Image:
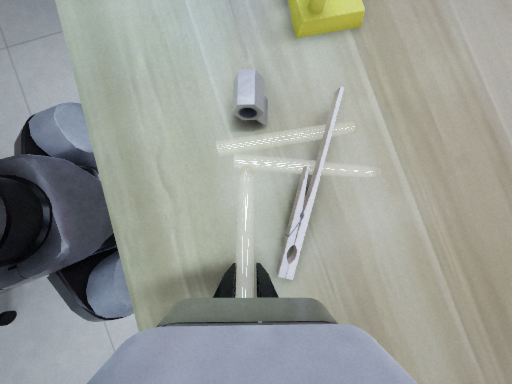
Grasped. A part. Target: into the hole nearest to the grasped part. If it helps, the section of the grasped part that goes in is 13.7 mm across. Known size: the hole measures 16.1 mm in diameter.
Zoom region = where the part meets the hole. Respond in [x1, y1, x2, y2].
[140, 100, 310, 270]
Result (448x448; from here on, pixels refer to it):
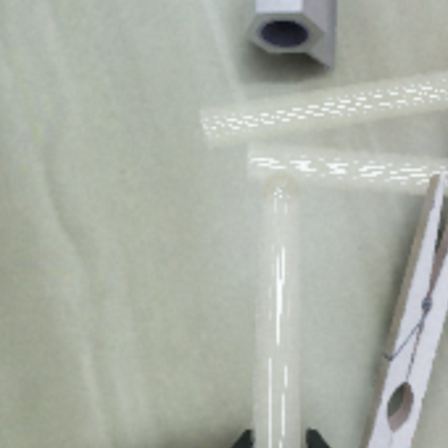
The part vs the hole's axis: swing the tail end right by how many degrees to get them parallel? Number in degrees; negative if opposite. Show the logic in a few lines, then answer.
Leading end at x=281, y=173
50 mm back along its center line: x=278, y=323
If it were straight, that would be at x=277, y=323
The difference has a component of 0.7 px right
At about 3.1 px/mm, that's 0.7 / 3.1 = 0.2 mm
Its tail end leans asin(0.2 / 50) = 0° that way
Answer: 0
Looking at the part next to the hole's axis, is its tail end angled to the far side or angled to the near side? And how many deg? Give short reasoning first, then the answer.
If it were straight, the part would be seen about 76° from end-on
It's seen about 70° from end-on
Its tail end leans 76 - 70 = 6° to the near side, so its leading end points to the far side
Answer: near side, 6°
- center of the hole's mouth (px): x=284, y=34
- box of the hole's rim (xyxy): [261, 20, 307, 46]
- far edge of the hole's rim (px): x=284, y=46
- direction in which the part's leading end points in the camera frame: [0.01, -0.98, 0.19]
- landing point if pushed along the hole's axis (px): x=285, y=37
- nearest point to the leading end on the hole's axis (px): x=280, y=172
